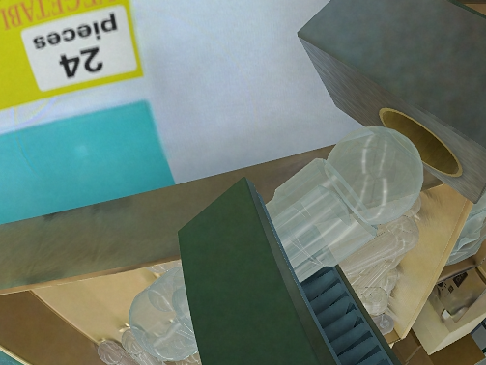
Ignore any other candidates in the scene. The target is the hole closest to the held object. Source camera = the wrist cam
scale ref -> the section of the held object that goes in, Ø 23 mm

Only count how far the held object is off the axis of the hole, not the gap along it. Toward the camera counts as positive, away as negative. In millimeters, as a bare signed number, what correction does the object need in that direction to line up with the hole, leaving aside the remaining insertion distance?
-3
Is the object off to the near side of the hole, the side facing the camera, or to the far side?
near
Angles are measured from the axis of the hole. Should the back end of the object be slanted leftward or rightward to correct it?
It should be slanted rightward.
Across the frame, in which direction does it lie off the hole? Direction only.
left
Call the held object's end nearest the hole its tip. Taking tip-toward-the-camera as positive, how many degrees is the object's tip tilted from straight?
8.7 degrees
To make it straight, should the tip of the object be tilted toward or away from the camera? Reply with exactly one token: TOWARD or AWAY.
AWAY
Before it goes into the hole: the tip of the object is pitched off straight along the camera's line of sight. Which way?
Toward the lens
